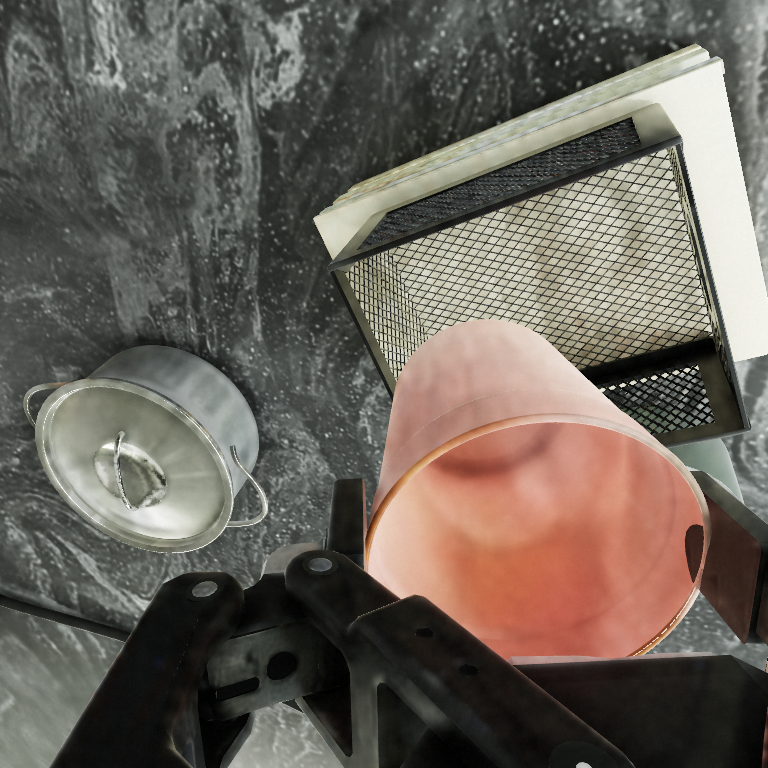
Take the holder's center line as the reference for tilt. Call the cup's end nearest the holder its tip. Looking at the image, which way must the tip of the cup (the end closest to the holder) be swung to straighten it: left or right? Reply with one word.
right
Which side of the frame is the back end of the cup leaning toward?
Right
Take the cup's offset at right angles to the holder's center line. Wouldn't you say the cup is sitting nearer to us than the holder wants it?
No
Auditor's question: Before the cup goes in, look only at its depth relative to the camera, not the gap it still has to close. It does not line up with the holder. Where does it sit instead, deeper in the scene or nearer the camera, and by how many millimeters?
Deeper in the scene, 14.9 mm
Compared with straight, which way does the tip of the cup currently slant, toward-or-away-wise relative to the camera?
Away from the camera
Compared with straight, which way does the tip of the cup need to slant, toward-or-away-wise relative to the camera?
Toward the camera
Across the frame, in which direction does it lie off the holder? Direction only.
left
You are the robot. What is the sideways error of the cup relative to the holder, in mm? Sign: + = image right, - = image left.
-14.5 mm
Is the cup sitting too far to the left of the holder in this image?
Yes
